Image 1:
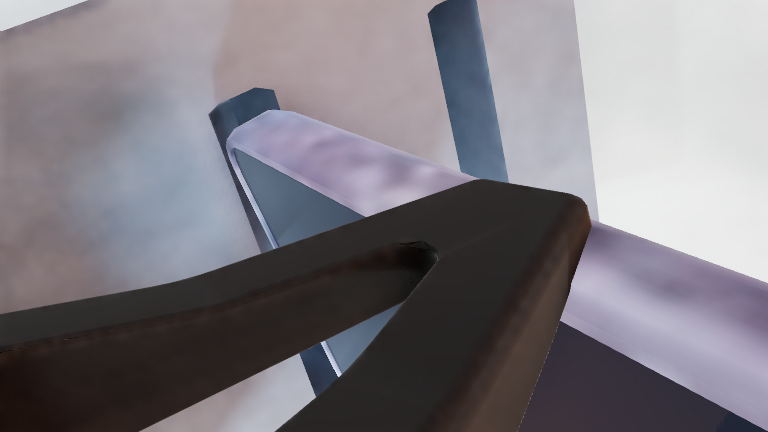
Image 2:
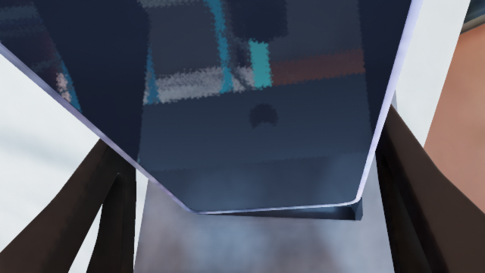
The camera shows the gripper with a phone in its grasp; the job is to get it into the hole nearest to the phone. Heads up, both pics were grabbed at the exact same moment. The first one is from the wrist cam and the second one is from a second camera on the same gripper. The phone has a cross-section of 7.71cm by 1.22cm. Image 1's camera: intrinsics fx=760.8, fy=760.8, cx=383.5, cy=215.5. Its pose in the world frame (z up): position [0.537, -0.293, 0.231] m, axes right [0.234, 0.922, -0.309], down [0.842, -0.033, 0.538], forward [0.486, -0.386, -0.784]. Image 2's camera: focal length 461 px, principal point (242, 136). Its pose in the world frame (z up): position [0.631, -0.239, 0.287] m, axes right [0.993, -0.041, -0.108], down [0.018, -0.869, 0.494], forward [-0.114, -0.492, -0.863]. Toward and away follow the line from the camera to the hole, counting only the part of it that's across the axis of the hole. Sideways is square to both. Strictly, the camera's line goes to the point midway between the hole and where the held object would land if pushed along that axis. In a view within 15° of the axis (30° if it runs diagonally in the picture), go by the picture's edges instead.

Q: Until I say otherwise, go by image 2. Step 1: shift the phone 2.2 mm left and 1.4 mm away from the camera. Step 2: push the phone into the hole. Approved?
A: No. That move goes the wrong way. Tilt the phone's back end 4° right and 3° away from the camera, pivoting on its leading end. Roll it 5° clockwise, as seen from its back end. Move the phone 2.2 mm right and 1.4 mm away from the camera. Then push it straight in.
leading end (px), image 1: (315, 274)
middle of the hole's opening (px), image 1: (297, 259)
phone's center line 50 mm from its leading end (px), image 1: (458, 379)
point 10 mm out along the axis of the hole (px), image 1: (320, 274)
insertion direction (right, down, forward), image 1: [-0.58, -0.28, 0.77]
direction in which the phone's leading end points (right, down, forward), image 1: [-0.51, -0.26, 0.82]
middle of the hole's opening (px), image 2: (277, 202)
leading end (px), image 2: (272, 198)
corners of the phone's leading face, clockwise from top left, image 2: (200, 190), (345, 180), (348, 205), (200, 215)
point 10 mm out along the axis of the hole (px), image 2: (276, 195)
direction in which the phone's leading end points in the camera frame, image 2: [0.15, 0.37, 0.92]
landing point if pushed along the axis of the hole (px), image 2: (273, 205)
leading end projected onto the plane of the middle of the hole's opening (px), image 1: (288, 256)
